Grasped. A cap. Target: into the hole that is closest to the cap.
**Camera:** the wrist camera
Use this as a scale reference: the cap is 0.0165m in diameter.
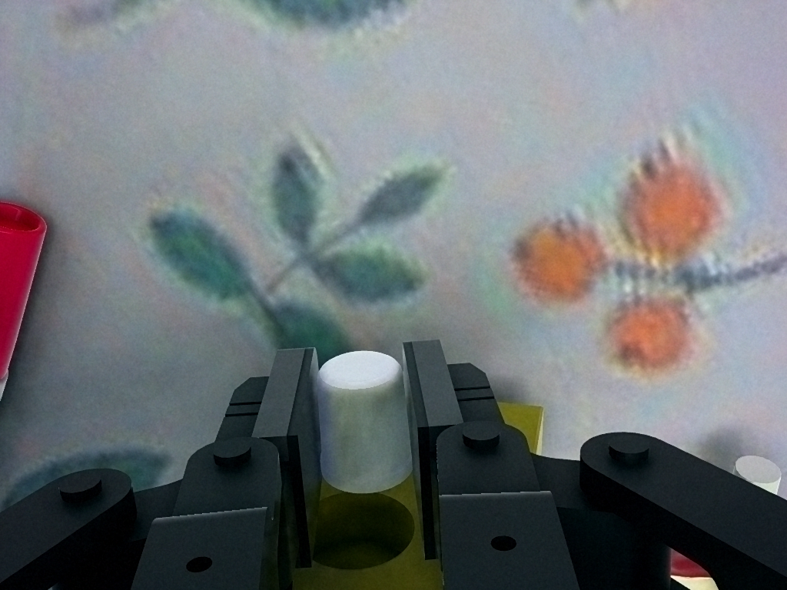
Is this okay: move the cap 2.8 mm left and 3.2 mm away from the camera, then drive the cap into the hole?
No. That move goes the wrong way. Move the cap 2.8 mm left and 3.2 mm toward the camera. Then guide it straight in.
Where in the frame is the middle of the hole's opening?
[355, 527]
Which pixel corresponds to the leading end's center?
[367, 465]
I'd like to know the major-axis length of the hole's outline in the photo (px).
119
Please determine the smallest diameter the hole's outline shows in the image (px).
78
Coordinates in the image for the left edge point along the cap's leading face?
[321, 470]
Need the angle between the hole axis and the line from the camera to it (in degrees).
50.9
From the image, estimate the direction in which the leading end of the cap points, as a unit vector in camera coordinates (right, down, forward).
[0.06, 0.92, 0.39]
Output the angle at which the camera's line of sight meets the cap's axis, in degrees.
55.7
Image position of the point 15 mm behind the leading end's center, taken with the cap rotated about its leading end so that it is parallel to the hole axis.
[364, 392]
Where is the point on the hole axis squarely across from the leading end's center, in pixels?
[352, 477]
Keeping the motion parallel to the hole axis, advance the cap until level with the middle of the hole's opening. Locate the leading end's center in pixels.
[370, 515]
